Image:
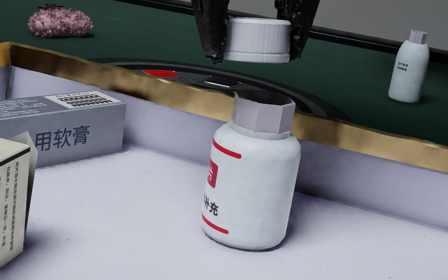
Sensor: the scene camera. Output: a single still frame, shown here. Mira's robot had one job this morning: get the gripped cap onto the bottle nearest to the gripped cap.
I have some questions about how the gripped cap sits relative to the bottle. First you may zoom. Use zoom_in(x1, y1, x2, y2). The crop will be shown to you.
zoom_in(170, 0, 330, 160)
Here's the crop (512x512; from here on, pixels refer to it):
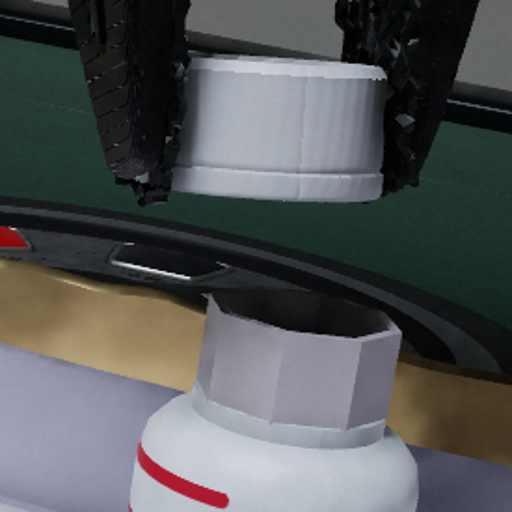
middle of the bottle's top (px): x=305, y=312
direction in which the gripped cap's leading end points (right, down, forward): [-0.06, 0.98, 0.19]
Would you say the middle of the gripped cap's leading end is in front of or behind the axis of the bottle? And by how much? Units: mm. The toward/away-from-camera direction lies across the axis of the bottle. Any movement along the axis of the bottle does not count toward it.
4.5 mm in front
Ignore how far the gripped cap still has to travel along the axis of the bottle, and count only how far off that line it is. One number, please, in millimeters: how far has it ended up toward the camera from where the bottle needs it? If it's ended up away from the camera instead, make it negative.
+4.5 mm
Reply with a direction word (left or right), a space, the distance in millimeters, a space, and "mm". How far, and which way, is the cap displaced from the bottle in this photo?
left 8.3 mm
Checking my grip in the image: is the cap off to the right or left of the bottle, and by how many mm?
Left, 8.3 mm
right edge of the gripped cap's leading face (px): x=381, y=197
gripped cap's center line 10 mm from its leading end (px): x=263, y=104
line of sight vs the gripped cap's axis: 85°
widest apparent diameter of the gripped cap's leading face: 249 px
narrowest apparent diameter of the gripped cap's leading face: 20 px
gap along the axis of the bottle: 15.1 mm
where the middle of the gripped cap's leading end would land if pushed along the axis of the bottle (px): x=237, y=309
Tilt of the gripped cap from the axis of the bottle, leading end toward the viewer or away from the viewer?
toward
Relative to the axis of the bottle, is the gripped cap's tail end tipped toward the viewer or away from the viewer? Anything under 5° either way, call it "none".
away
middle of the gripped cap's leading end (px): x=257, y=188
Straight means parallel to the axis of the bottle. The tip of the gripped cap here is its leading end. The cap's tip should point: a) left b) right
a
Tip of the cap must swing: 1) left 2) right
1
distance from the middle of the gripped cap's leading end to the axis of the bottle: 9.4 mm
